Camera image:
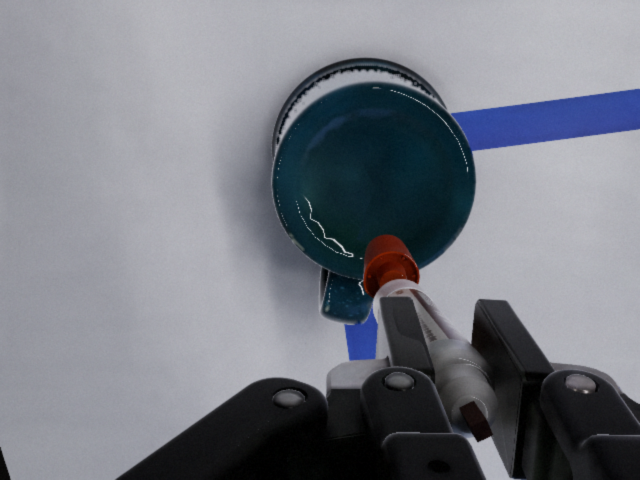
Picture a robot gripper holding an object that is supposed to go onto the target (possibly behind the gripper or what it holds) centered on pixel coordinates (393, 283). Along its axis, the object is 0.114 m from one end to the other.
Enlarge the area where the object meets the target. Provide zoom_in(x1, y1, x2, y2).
zoom_in(360, 260, 460, 360)
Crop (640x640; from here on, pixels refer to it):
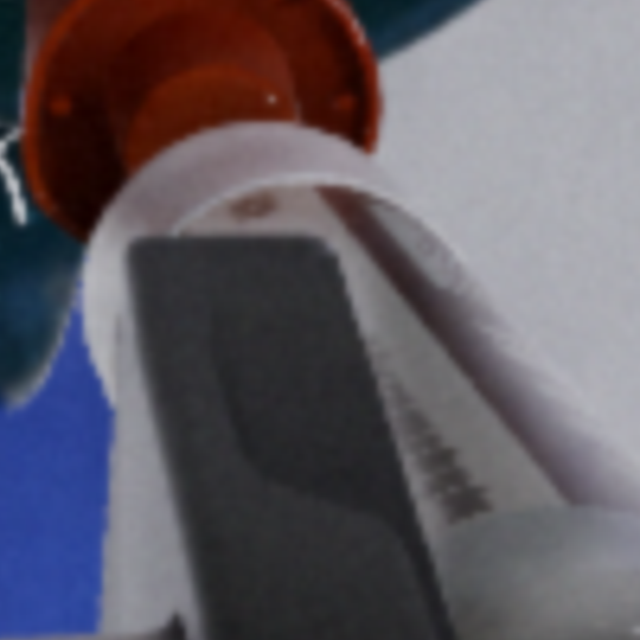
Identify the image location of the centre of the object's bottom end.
(259, 296)
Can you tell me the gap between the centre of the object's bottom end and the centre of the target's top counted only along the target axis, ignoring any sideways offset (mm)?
4 mm
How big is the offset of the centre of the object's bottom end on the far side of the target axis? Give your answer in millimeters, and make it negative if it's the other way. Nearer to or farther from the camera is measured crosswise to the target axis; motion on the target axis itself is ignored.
6
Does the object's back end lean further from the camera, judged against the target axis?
No
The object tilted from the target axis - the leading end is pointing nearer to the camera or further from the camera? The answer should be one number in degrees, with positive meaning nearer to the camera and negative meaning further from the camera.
-12
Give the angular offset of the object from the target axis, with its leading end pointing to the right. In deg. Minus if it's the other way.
-4
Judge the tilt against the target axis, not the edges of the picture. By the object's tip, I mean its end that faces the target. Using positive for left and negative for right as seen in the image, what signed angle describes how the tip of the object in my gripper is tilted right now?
4°
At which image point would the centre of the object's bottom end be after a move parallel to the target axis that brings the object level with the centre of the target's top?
(251, 265)
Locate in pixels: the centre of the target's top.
(214, 153)
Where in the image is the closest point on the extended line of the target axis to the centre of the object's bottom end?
(221, 182)
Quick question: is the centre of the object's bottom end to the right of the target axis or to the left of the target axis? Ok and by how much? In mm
0 mm
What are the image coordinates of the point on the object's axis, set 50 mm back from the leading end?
(416, 537)
